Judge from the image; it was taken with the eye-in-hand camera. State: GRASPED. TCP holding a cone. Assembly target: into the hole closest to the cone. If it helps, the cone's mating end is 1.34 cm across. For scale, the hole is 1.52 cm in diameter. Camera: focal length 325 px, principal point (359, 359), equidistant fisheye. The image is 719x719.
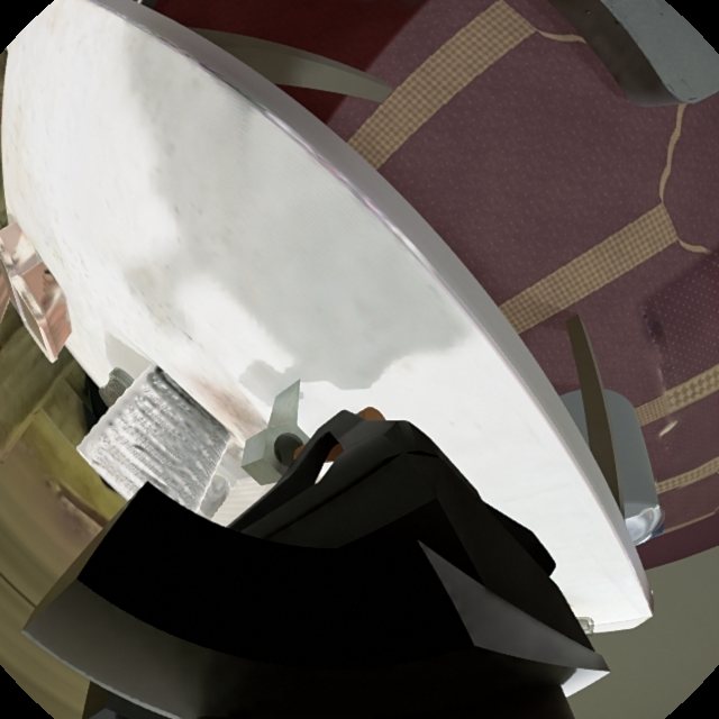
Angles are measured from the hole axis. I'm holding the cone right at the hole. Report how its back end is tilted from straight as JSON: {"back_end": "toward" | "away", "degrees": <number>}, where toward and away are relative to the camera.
{"back_end": "away", "degrees": 15}

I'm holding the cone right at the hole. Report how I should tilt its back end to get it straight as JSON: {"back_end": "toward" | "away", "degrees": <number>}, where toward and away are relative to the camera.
{"back_end": "toward", "degrees": 15}
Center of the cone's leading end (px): (299, 457)
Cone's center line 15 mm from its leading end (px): (325, 448)
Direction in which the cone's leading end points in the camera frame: [-0.79, 0.41, 0.45]
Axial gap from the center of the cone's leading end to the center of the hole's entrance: 5.1 mm
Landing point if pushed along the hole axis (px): (293, 459)
